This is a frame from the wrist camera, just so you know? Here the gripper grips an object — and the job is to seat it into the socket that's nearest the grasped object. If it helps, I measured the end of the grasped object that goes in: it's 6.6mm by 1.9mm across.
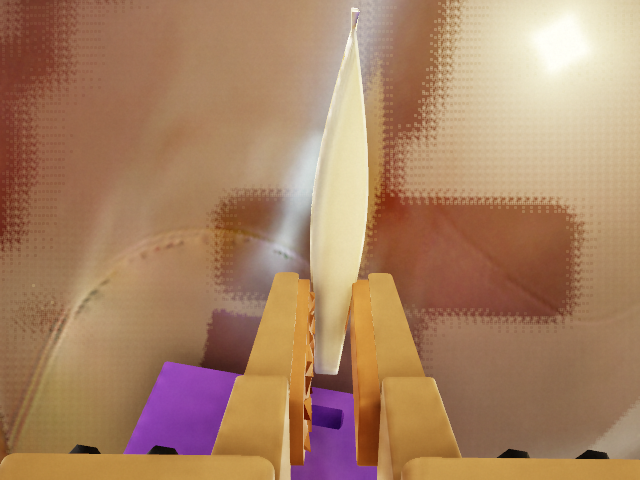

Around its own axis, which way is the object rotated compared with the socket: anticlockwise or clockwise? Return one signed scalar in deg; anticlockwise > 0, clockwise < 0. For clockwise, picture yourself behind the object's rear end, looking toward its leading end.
9
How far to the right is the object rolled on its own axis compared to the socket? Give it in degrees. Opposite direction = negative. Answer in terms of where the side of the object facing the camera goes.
9
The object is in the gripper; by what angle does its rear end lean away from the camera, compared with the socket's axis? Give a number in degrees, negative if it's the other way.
12
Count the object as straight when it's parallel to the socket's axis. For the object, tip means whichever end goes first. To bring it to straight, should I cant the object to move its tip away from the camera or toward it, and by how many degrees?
Tip away from the camera, 12°
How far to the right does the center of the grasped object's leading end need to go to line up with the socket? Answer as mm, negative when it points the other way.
-0.5
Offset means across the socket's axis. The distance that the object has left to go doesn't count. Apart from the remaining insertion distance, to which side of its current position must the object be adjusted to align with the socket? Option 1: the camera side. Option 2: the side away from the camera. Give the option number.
1
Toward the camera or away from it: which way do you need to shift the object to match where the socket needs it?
Toward
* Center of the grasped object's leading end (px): [326, 371]
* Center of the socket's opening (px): [320, 416]
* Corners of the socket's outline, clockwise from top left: [299, 402], [345, 410], [341, 430], [295, 421]
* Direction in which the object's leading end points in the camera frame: [-0.06, 0.87, 0.48]
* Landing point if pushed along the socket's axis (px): [323, 409]
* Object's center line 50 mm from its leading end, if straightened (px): [343, 159]
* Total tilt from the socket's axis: 12°
